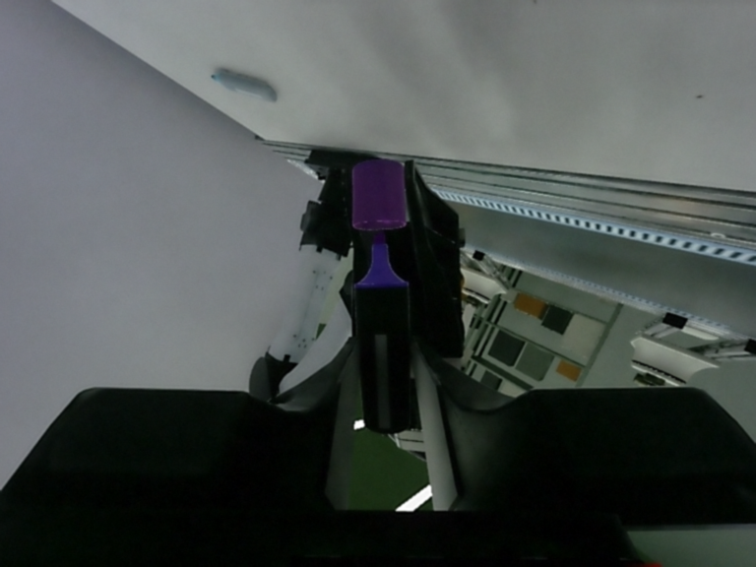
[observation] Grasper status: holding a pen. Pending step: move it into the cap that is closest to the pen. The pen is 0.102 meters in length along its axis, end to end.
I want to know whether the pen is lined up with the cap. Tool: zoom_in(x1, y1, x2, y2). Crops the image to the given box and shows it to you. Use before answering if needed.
zoom_in(330, 190, 430, 290)
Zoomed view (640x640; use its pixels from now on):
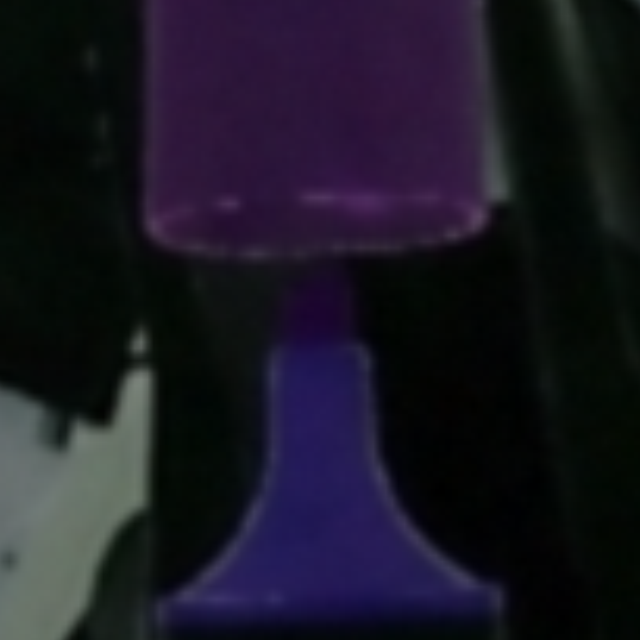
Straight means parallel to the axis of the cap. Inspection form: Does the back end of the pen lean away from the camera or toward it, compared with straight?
The back end leans 5.9° away from the camera.
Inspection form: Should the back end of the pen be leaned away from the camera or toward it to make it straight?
The back end should be leaned 5.9° toward the camera.
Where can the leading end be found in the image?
[317, 267]
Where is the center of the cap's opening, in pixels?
[316, 225]
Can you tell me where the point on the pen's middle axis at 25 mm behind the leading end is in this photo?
[329, 581]
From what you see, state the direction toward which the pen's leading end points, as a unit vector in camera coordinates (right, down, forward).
[-0.04, -1.00, -0.03]
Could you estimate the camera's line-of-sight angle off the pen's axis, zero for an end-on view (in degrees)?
81.7 degrees
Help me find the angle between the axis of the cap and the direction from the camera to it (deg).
74.5 degrees
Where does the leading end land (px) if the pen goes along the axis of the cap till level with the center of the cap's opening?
[316, 226]
